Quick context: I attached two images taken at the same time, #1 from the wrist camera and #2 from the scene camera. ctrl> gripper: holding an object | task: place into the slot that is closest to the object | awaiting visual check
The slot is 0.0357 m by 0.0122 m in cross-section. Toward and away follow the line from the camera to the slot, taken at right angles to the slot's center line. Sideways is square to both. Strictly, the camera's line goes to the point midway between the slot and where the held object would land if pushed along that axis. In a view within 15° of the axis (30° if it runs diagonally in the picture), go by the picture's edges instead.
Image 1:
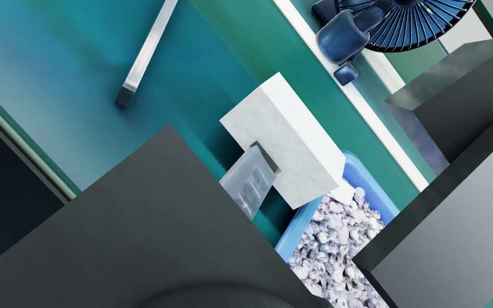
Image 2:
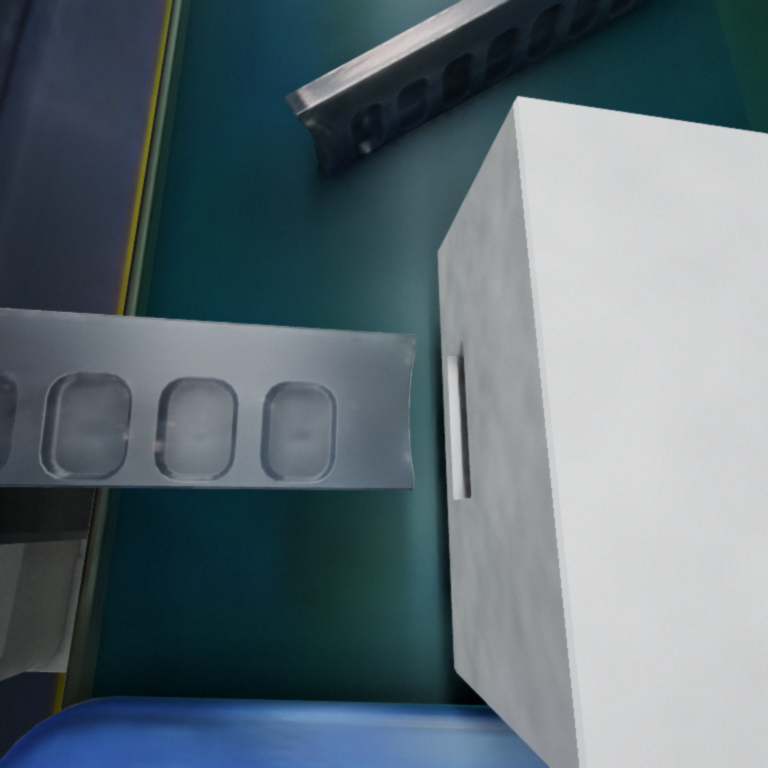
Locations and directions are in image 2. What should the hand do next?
Twist the object 8° counterclockwise, as seen from its back end. Move the object 1.5 mm down in the image and 2.8 mm away from the camera. Then push it straight in.
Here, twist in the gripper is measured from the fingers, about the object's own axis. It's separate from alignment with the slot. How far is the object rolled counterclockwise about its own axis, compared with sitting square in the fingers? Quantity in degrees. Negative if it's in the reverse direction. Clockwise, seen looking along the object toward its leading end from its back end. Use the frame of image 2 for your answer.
-8
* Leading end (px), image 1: (262, 162)
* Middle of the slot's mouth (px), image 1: (264, 159)
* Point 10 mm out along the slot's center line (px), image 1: (261, 164)
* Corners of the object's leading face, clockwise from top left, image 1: (247, 148), (256, 144), (277, 176), (267, 180)
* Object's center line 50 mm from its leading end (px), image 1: (240, 193)
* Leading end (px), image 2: (410, 412)
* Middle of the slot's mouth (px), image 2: (458, 420)
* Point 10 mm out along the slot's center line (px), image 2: (416, 419)
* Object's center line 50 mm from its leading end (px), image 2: (174, 403)
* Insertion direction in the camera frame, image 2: [0.99, 0.04, 0.16]
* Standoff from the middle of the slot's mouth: 12.0 mm
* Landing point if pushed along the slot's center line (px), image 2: (462, 413)
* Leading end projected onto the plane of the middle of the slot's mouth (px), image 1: (266, 156)
